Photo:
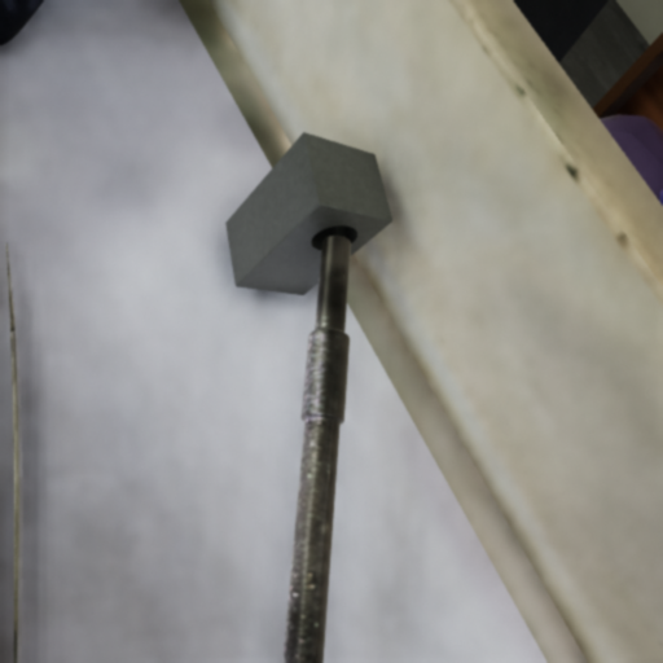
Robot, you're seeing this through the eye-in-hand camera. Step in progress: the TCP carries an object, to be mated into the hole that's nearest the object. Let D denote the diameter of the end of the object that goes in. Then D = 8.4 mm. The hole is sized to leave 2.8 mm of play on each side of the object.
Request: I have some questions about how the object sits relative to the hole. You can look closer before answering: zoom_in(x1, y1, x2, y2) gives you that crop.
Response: zoom_in(250, 170, 440, 360)
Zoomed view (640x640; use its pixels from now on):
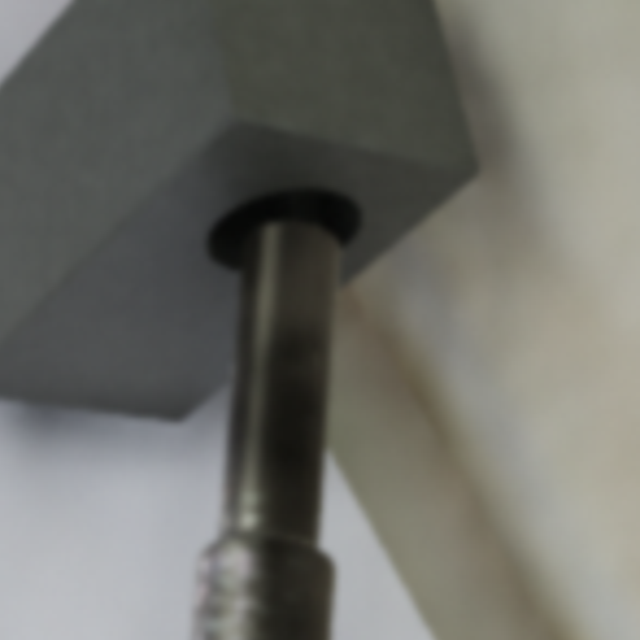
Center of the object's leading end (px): (292, 245)
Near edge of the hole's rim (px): (275, 192)
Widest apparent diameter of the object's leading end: 96 px
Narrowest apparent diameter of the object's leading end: 49 px
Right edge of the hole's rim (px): (362, 214)
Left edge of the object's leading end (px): (244, 245)
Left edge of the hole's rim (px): (206, 250)
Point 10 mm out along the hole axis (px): (306, 331)
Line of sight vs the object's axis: 59°
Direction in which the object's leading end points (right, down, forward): [0.07, -0.92, 0.39]
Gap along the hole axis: 3.0 mm
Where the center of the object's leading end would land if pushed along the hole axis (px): (285, 216)

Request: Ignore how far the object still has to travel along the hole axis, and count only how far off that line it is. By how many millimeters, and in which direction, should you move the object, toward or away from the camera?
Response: 2.7 mm away from the camera

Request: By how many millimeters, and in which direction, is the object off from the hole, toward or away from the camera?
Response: 2.7 mm toward the camera

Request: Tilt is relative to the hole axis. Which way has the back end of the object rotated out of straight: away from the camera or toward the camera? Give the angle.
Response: Toward the camera, 3°

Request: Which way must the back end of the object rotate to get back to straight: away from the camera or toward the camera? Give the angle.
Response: Away from the camera, 3°

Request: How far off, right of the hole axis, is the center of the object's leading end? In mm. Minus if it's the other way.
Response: 0.5
